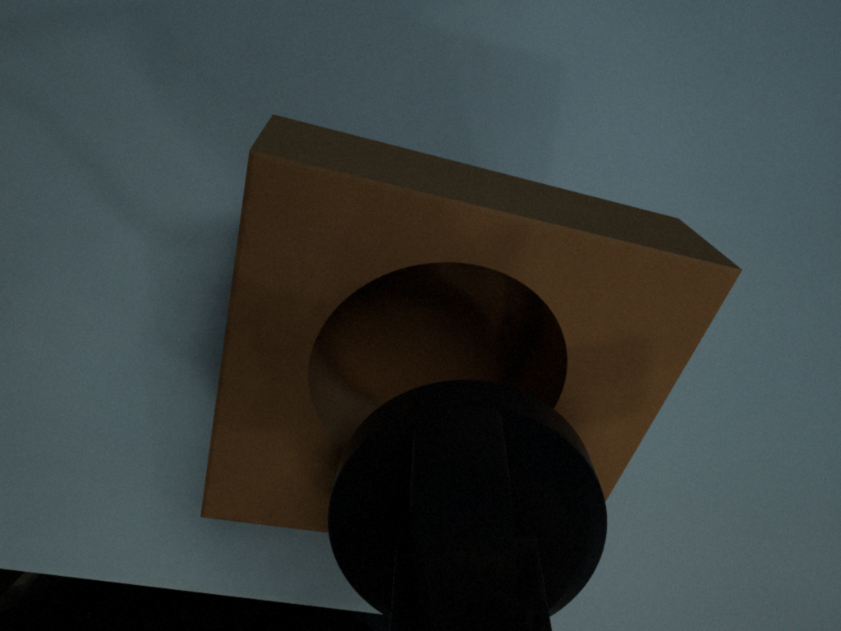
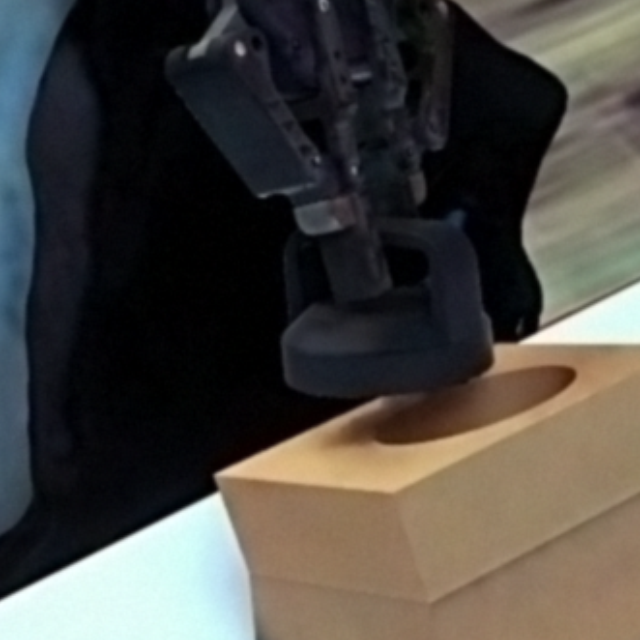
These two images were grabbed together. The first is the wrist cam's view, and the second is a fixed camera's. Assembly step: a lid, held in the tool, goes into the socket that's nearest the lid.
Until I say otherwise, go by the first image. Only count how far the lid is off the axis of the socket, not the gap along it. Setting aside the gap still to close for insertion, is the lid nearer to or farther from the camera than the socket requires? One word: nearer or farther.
farther
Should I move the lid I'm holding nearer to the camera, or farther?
I should move it nearer.
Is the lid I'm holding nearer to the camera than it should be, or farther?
It's farther than it should be.
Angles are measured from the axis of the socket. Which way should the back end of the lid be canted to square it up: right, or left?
It should be canted right.
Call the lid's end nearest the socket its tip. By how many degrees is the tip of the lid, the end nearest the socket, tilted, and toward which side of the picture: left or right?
5° to the right
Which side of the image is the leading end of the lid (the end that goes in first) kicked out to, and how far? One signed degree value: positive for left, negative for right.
-5°
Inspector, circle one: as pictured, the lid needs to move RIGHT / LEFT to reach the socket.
Left
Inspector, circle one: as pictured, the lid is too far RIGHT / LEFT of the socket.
Right
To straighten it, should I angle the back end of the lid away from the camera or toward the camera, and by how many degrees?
Away from the camera, 12 degrees
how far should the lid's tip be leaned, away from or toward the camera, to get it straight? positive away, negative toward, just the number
-12°
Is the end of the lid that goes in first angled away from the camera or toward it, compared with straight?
away
